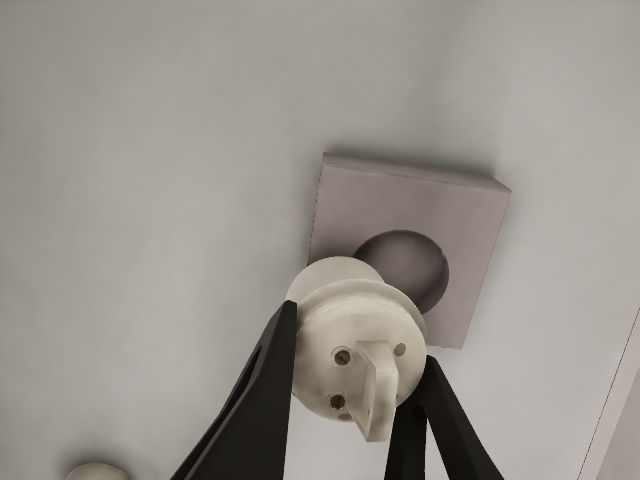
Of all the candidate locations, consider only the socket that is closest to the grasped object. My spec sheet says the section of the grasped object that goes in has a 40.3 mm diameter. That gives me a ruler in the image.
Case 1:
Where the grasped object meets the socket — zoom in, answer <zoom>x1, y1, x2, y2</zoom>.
<zoom>210, 130, 560, 480</zoom>
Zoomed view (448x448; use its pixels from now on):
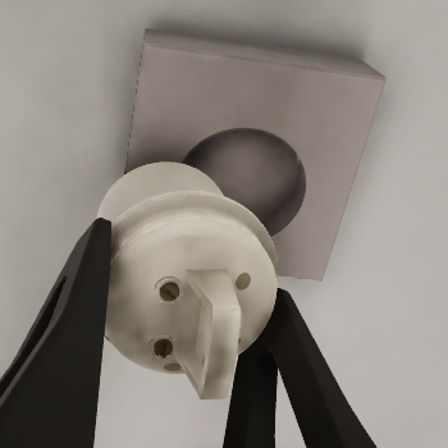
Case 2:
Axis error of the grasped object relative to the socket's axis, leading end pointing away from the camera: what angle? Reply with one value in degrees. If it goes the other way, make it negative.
0.5
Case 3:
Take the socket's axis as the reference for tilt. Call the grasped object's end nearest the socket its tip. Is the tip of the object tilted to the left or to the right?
The tip is tilted to the left.
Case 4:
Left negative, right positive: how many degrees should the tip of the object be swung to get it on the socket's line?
9.2°
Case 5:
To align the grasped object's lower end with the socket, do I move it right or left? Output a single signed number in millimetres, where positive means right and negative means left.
25.2
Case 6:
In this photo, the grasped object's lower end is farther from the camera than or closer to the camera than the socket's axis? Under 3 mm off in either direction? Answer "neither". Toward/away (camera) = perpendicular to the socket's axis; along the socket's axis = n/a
neither
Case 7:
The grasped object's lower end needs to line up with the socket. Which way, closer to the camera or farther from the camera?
Closer
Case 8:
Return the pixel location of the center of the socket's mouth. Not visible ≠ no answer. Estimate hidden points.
[239, 189]
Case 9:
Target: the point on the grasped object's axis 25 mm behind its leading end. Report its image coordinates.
[177, 267]
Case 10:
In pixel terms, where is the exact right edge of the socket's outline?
[306, 179]
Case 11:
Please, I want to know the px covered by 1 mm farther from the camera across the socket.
2.8
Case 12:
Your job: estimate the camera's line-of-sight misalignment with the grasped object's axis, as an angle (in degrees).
29.6
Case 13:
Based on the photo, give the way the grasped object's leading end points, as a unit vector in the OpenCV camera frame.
[-0.13, -0.34, 0.93]
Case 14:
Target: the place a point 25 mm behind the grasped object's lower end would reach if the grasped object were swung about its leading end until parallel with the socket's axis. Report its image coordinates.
[162, 270]
